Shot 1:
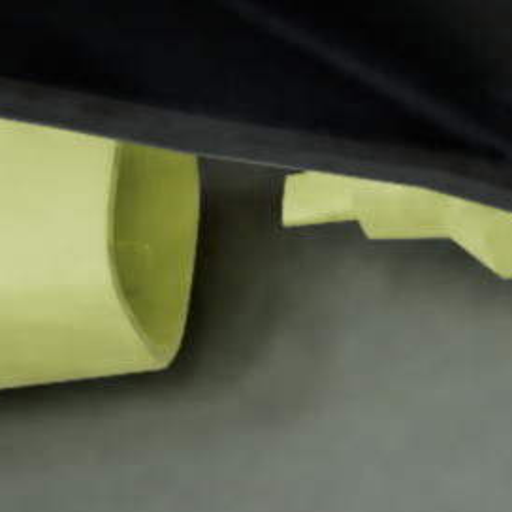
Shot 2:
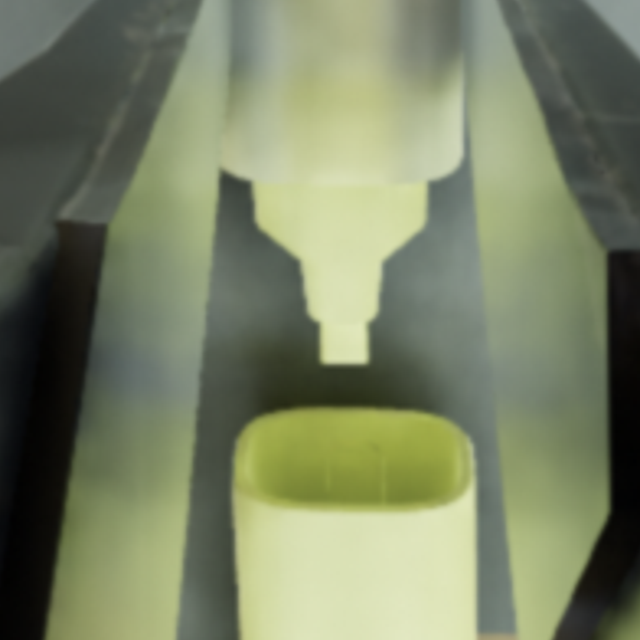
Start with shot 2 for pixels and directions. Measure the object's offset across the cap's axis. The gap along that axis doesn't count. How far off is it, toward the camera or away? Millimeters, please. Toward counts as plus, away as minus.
-1.7 mm

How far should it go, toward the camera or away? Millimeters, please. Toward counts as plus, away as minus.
+1.7 mm
